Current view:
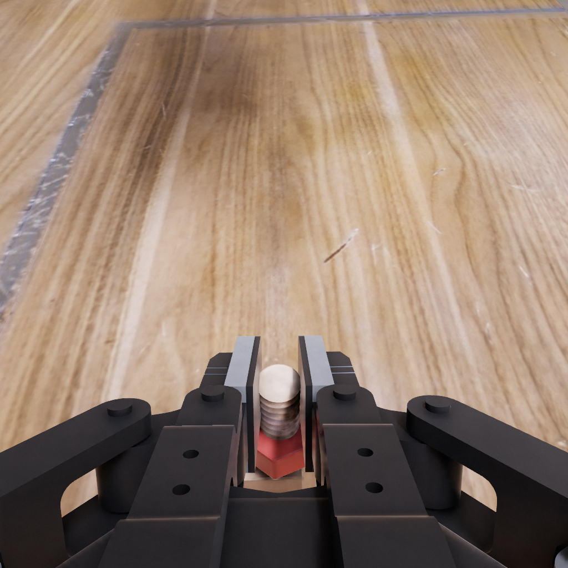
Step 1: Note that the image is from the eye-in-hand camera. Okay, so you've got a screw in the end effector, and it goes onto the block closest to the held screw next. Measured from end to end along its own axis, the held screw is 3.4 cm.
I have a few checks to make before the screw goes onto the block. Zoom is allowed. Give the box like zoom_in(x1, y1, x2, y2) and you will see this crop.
zoom_in(140, 270, 430, 560)
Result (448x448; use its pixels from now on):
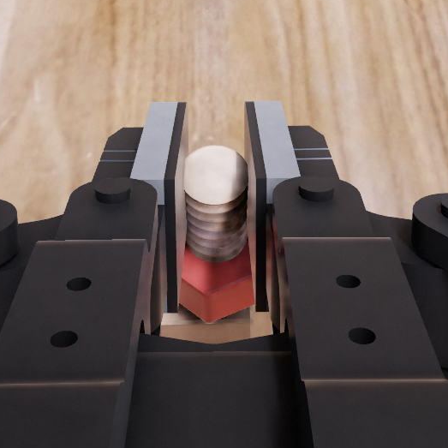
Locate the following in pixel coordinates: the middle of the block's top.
[180, 255]
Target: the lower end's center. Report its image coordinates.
[216, 264]
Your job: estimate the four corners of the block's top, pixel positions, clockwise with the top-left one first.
[114, 195], [248, 192], [253, 321], [102, 325]
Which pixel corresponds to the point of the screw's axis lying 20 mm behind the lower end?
[215, 212]
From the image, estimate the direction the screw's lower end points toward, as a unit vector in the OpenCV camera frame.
[0.00, 0.69, 0.72]
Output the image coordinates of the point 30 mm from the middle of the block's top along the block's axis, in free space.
[169, 174]
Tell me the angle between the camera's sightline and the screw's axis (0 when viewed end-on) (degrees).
27
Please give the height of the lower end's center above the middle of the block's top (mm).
4.2
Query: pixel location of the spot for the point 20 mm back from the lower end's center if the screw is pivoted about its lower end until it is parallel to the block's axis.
[212, 211]
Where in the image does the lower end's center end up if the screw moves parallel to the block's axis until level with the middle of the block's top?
[216, 274]
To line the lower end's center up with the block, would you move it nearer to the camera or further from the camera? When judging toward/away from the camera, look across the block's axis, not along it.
Further
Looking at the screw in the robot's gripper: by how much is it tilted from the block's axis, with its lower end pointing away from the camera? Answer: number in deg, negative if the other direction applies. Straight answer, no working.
1
